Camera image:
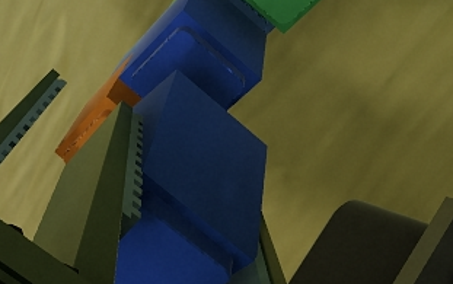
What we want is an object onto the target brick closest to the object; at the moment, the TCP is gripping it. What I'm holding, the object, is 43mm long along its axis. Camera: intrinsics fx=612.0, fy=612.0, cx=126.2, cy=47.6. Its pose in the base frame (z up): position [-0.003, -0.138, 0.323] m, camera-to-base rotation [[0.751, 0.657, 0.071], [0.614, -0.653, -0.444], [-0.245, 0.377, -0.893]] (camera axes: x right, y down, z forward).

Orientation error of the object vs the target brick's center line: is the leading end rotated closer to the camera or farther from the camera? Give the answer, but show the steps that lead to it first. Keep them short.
If it were straight, the object would be seen about 32° from end-on
It's seen about 40° from end-on
Its rear end leans 40 - 32 = 8° farther from the camera, so its leading end points closer to the camera
So: Closer
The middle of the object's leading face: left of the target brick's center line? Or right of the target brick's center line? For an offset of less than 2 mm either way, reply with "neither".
Right
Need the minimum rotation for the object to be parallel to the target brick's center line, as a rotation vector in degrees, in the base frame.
[-7, -5, 0]
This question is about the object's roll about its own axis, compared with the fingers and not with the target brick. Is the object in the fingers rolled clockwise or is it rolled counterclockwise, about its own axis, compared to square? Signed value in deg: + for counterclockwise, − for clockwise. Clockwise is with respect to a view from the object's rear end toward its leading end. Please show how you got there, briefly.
Across its leading end, its midline runs from [138, 102] to [225, 174]
Square in the fingers, that would run from [136, 103] to [227, 173]
So it's rolled about 2° clockwise
So: -2
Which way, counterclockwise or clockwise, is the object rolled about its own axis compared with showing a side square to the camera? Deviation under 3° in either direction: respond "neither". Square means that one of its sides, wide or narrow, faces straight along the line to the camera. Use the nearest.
Clockwise
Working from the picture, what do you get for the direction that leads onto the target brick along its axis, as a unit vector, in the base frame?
[0.00, 0.00, -1.00]
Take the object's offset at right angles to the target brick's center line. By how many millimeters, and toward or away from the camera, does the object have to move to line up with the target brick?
3.4 mm toward the camera.
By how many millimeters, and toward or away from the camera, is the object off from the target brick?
3.4 mm away from the camera.
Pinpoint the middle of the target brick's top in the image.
[185, 85]
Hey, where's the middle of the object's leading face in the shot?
[182, 139]
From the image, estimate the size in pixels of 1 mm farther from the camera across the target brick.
2.9
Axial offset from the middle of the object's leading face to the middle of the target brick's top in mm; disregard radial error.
23.8 mm
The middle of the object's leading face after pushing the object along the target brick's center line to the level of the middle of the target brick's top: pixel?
[195, 99]
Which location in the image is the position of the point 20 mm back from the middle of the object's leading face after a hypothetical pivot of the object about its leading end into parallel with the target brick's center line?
[169, 181]
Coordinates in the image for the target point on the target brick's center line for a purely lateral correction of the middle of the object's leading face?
[171, 123]
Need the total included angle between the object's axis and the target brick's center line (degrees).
8
